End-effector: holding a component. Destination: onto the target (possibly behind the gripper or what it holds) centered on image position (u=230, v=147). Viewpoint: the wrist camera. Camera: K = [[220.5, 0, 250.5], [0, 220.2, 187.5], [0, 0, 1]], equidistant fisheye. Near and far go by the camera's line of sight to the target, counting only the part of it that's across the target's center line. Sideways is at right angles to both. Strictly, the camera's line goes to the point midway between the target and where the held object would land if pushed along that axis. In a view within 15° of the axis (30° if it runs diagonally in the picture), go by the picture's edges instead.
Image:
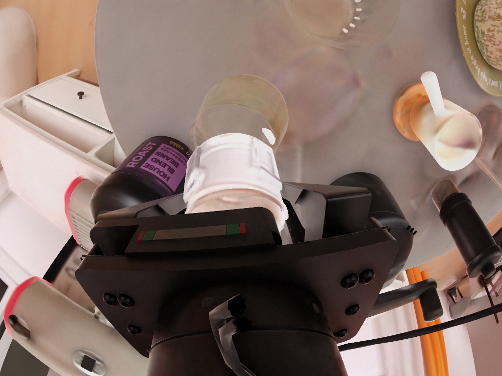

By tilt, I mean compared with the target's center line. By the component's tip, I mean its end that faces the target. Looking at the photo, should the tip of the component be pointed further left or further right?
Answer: It should be pointed further right.

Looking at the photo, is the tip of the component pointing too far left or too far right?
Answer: It's pointing too far left.

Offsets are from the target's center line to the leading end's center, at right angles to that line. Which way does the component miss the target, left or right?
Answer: right

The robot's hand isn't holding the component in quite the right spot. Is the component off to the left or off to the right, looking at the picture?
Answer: It's off to the right.

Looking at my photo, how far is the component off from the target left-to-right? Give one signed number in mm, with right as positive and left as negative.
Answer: +6.9 mm

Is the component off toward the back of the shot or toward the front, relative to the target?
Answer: Toward the back

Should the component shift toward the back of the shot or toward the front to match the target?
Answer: Toward the front

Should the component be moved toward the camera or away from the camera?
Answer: toward the camera

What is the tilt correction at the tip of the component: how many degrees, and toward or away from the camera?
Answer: 7° away from the camera

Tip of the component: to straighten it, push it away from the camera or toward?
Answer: Away

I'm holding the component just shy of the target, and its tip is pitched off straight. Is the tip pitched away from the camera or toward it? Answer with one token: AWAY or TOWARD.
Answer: TOWARD
